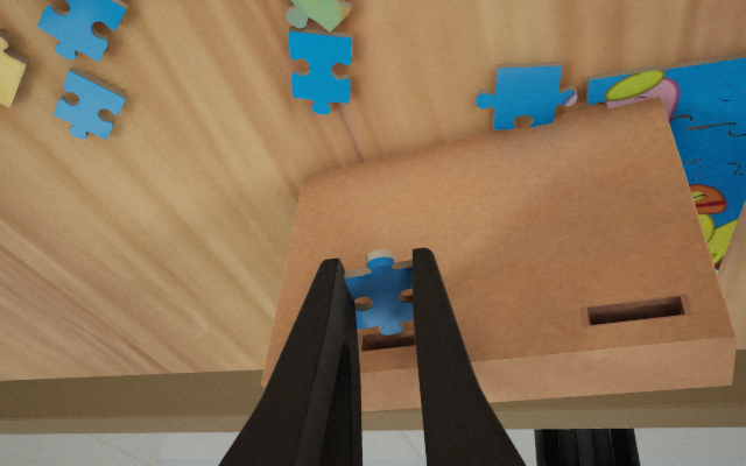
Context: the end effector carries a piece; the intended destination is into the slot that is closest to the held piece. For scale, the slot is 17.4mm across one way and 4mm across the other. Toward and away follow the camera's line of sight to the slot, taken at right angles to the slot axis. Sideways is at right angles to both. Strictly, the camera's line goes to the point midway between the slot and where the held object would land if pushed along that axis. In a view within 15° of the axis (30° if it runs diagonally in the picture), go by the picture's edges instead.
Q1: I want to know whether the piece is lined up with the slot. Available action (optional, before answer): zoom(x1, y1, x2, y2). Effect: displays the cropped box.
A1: zoom(240, 130, 490, 380)
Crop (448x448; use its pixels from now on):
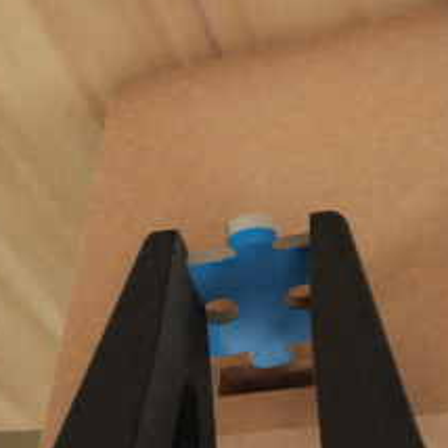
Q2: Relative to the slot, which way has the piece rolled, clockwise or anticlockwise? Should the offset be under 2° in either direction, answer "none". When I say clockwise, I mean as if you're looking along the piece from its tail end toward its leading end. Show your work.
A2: Across its leading end, its midline runs from [252, 364] to [291, 357]
Matched to the slot, that would run from [252, 360] to [291, 361]
So it's rolled about 13° anticlockwise
=> anticlockwise
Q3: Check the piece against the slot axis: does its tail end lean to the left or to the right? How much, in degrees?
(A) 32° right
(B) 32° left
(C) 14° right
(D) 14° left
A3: C
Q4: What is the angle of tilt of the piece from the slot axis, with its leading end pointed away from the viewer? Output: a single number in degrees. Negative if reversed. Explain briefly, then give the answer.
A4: Leading end at [271, 360]
30 mm back along its center line: [248, 221]
If it were straight, that would be at [163, 231]
The difference has a component of 37.8 px toward the viewer
At about 7.06 px/mm, that's 37.8 / 7.06 = 5.4 mm
Its tail end leans asin(5.4 / 30) = 10° that way, so its leading end points away from the viewer
=> 10
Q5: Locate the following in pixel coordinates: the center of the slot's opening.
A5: [280, 375]
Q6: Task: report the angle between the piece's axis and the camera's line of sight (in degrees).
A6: 28
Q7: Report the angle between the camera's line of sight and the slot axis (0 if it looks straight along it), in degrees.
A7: 35
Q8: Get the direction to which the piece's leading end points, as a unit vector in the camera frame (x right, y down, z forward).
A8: [0.10, 0.61, 0.79]
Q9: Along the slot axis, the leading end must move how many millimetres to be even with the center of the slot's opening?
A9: 3.9 mm
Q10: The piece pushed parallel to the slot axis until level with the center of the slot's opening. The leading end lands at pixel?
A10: [283, 374]
